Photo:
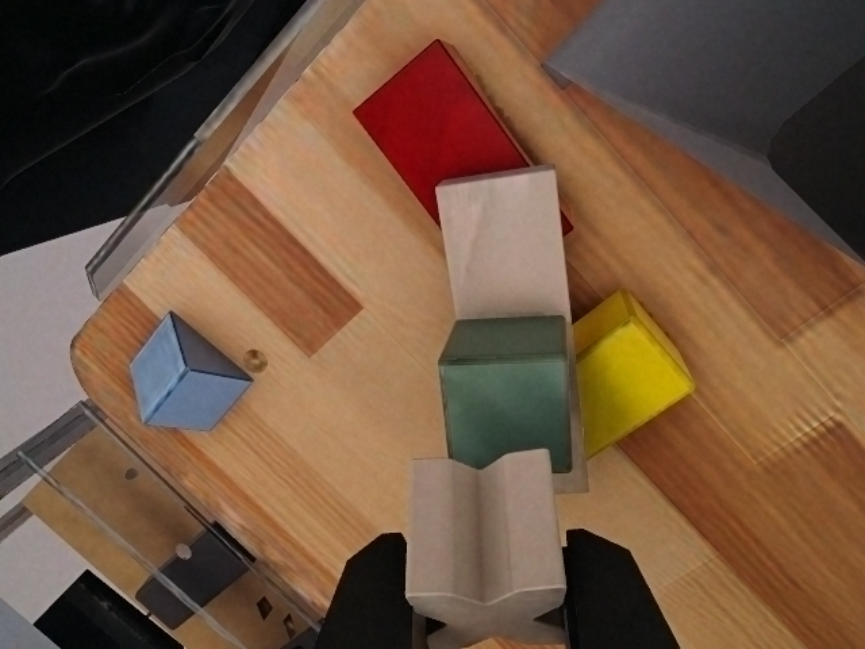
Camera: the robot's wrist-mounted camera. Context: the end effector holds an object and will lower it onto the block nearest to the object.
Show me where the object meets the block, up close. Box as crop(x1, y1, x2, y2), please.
crop(230, 159, 720, 649)
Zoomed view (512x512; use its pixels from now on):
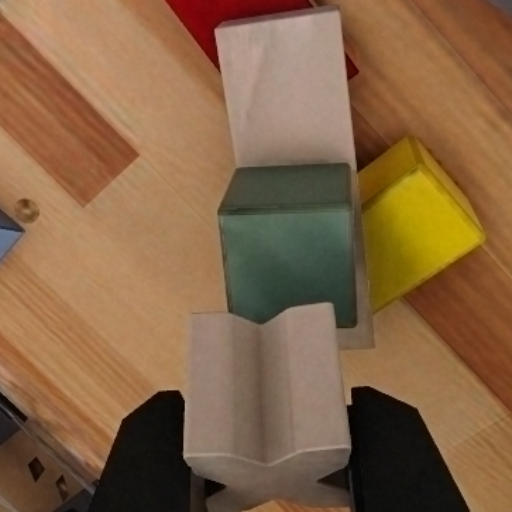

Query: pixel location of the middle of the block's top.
[287, 270]

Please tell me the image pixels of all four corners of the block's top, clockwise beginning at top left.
[215, 209], [353, 204], [358, 331], [228, 331]

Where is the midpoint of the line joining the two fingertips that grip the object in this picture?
[272, 428]

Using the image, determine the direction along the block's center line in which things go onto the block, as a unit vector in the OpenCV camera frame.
[0.16, -0.33, 0.93]

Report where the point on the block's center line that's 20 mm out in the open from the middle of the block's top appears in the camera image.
[281, 318]

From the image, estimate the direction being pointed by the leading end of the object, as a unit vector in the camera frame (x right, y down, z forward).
[0.01, -0.72, 0.69]

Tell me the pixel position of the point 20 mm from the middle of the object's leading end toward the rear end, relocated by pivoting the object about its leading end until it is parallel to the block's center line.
[254, 416]

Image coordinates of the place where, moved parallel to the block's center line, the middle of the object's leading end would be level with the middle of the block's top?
[277, 270]

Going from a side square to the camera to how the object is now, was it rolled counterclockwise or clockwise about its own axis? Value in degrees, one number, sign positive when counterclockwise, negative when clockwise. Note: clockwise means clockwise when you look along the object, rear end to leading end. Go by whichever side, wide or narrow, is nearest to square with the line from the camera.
4

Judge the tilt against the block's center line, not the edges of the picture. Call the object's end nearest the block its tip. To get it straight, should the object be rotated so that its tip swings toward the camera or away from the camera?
Away from the camera

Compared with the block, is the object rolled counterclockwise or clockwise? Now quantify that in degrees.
0°

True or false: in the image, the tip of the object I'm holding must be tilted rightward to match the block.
True

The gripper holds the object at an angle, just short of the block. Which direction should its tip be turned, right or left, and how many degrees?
Right, 10 degrees
